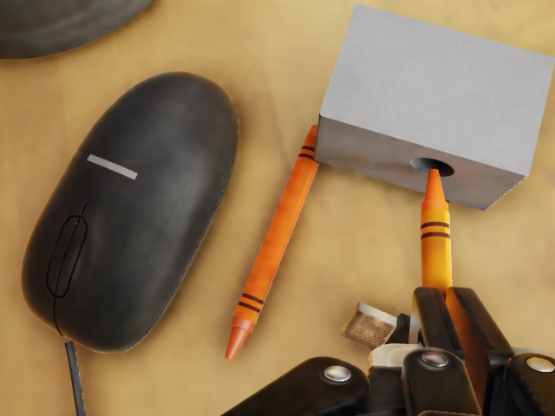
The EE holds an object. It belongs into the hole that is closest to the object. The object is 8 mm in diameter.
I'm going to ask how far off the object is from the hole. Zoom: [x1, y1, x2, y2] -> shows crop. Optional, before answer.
[350, 130, 510, 290]
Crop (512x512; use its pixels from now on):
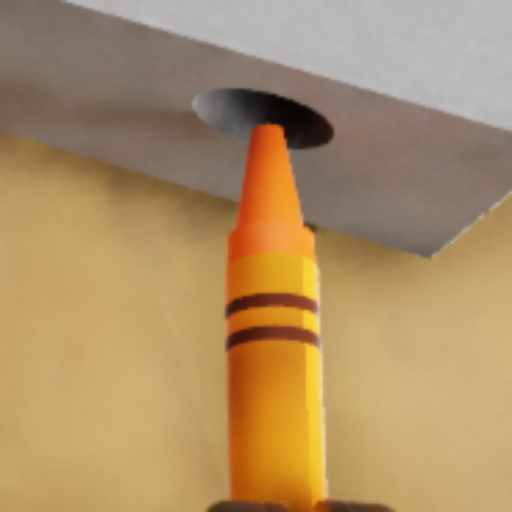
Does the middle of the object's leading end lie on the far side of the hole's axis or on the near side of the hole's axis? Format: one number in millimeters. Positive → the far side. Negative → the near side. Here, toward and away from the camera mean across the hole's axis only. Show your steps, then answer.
Leading end at (266,126), hole at (262,119)
Gap along the axis ≈ 0.0 mm
Pushed straight in, it lands at (266,126)
Its miss has a component of 6.0 px to the far side
Scale that way ≈ 4.1 px/mm
Offset = 6.0 / 4.1 = 1.5 mm
Final answer: 1.5
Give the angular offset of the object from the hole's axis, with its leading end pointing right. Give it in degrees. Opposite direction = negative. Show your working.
Leading end at (266,126)
30 mm back along its center line: (276,443)
If it were straight, that would be at (182,436)
The difference has a component of 91.9 px right
At about 11.97 px/mm, that's 91.9 / 11.97 = 7.7 mm
Its rear end leans asin(7.7 / 30) = 15° that way, so its leading end points left
Final answer: -15
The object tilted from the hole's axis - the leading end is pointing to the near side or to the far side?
far side
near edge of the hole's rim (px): (269,92)
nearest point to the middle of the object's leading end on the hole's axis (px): (262,119)
